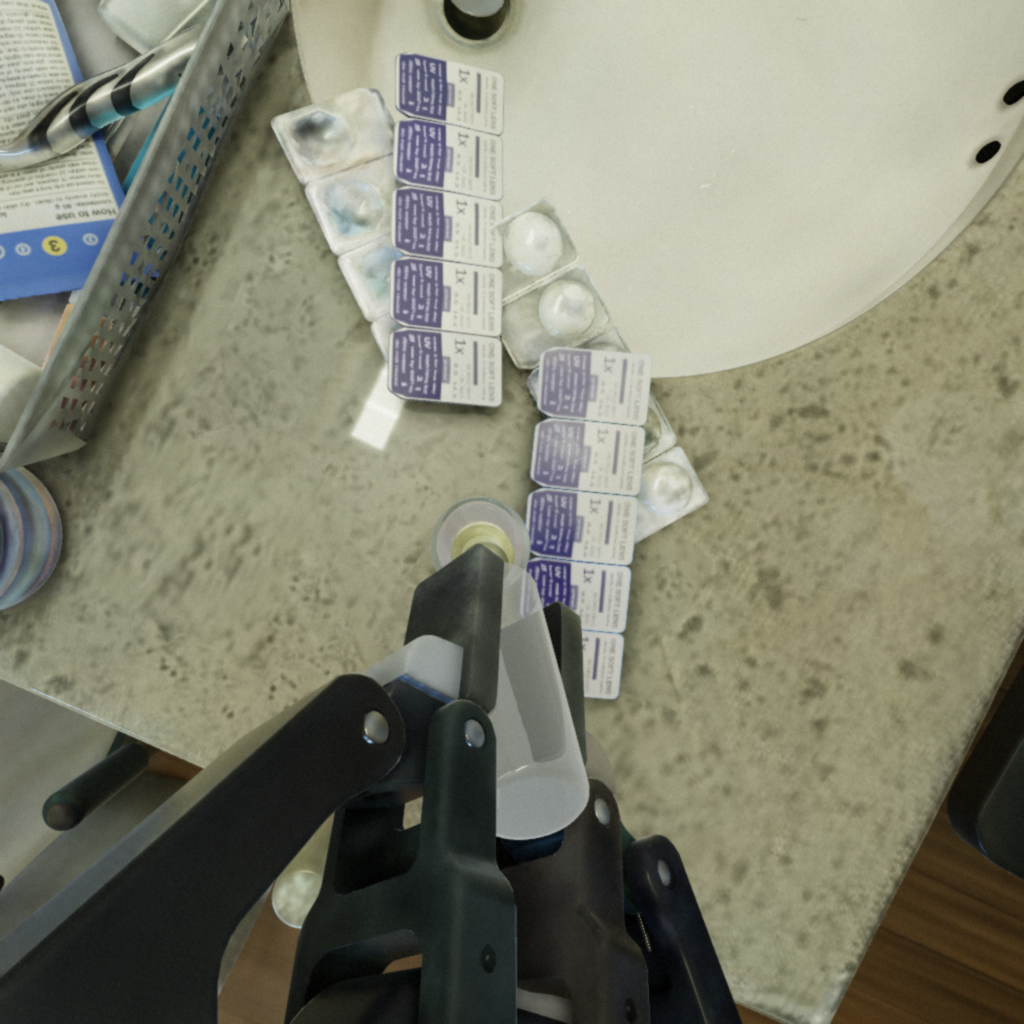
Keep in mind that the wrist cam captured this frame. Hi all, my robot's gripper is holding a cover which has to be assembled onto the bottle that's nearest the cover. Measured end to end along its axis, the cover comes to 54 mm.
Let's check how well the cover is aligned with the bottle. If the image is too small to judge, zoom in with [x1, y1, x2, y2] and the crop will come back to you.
[370, 480, 660, 770]
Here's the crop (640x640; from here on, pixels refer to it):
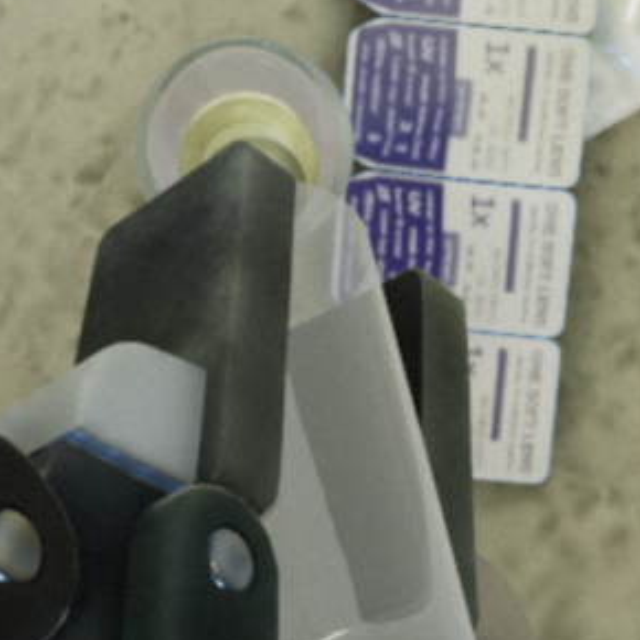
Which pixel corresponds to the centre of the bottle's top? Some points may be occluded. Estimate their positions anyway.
(253,190)
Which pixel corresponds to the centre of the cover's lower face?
(269,260)
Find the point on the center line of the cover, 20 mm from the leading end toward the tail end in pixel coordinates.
(293,397)
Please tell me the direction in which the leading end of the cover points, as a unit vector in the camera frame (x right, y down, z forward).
[-0.13, -0.53, 0.84]
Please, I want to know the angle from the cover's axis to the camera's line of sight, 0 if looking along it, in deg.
40
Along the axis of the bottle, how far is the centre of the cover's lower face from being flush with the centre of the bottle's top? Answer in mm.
Unclear from nearly end-on: about 0 to 17 mm. A look from the side would help.
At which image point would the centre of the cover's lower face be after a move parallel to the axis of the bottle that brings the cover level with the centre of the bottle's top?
(267,246)
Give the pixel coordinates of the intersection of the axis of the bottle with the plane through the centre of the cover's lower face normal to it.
(254,201)
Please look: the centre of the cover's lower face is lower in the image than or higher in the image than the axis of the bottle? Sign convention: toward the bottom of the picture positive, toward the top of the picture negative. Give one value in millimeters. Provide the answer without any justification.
6
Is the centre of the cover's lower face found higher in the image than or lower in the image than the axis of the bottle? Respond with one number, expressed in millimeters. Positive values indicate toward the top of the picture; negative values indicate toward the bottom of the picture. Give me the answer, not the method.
-6
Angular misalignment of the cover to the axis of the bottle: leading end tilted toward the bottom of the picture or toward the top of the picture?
Up
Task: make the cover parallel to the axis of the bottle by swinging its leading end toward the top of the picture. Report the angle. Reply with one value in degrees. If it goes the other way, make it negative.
-30
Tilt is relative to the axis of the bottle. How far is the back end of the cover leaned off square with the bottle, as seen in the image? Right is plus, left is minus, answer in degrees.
5°
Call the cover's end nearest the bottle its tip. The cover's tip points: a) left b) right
a
